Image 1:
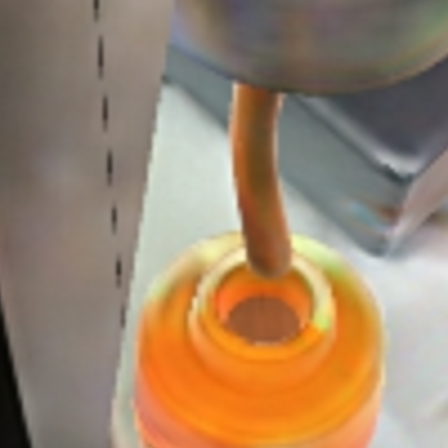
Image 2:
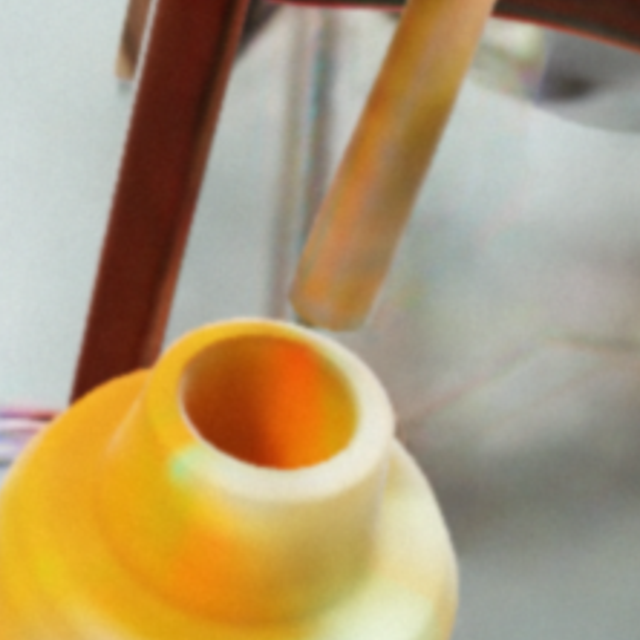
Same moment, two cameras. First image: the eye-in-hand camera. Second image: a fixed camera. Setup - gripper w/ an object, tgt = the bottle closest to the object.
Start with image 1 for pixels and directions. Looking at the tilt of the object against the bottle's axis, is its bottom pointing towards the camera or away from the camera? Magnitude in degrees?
towards, 2°
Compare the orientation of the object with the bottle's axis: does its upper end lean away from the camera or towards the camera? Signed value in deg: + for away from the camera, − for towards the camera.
2
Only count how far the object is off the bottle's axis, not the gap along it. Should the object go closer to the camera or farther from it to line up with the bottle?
Closer
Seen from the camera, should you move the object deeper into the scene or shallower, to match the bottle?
Shallower
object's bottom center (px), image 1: (269, 261)
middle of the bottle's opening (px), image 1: (264, 300)
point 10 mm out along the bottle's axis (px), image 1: (266, 280)
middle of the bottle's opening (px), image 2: (270, 402)
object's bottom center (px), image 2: (328, 309)
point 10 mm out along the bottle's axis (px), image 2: (296, 318)
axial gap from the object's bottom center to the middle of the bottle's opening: 12.6 mm
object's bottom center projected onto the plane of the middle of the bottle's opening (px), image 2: (294, 415)
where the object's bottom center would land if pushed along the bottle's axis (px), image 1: (267, 287)
